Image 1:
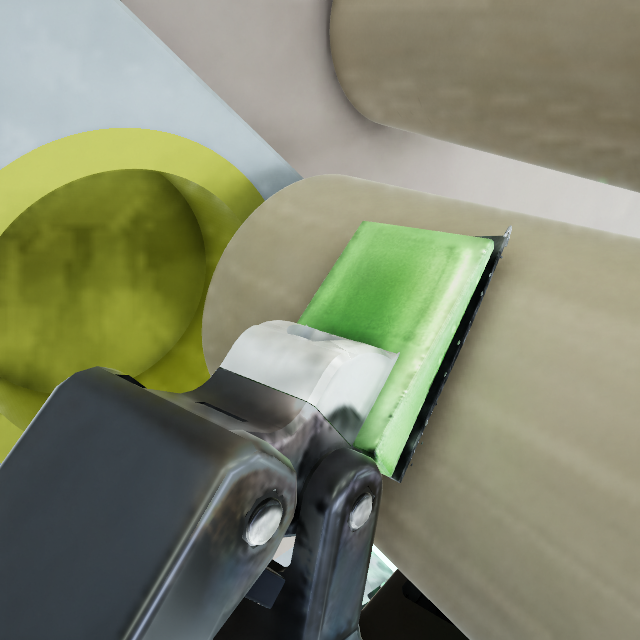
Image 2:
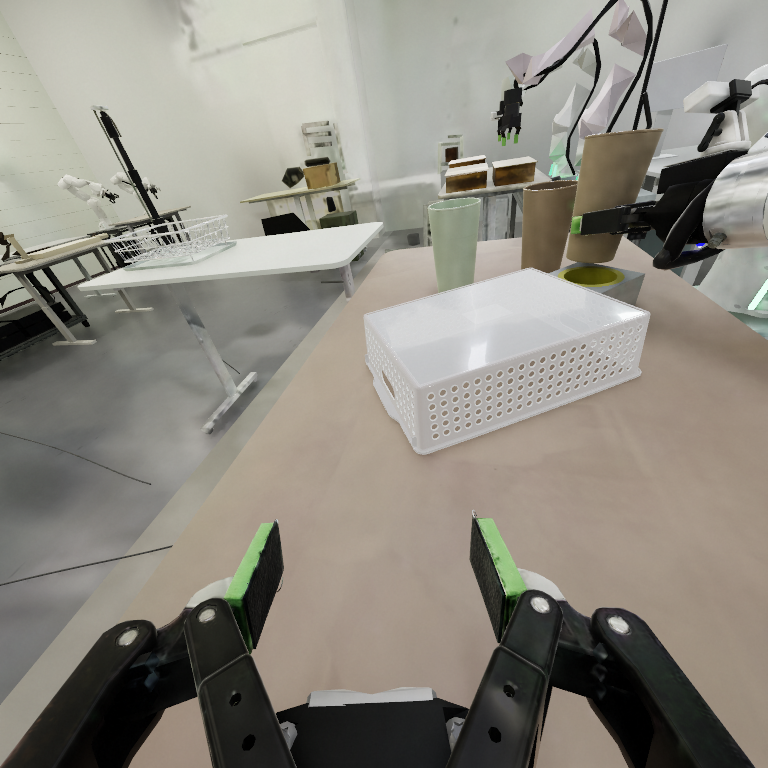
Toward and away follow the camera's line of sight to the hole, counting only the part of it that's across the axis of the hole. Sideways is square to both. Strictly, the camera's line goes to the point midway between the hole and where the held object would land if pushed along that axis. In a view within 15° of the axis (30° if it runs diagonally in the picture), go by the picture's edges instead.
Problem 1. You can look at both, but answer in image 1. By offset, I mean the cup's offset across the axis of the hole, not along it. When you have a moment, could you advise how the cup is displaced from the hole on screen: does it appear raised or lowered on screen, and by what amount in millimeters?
Raised, 27.8 mm

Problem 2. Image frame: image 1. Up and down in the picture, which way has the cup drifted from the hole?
Up

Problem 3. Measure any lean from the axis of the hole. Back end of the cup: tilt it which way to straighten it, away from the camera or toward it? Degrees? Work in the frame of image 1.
Toward the camera, 6°

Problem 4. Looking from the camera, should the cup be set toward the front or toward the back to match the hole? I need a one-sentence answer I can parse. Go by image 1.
It should be set toward the front.

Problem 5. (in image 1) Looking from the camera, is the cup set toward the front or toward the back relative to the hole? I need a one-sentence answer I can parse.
It is set toward the back.
